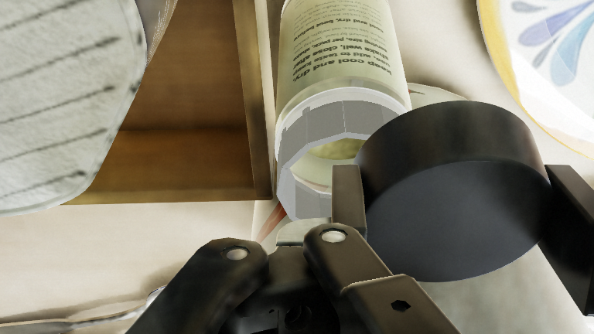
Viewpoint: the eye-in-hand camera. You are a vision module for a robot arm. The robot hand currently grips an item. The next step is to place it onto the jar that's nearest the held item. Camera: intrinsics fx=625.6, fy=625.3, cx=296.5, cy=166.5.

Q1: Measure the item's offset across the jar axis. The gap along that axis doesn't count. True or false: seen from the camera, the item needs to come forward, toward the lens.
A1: False

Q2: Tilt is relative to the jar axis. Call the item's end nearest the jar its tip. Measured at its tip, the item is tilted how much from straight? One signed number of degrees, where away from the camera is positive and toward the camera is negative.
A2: -4.2°

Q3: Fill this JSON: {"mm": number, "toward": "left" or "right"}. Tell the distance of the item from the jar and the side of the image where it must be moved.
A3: {"mm": 26.2, "toward": "left"}

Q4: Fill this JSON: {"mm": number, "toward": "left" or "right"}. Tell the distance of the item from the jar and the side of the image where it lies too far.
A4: {"mm": 26.2, "toward": "right"}

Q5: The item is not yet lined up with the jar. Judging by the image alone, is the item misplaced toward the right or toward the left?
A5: Toward the right
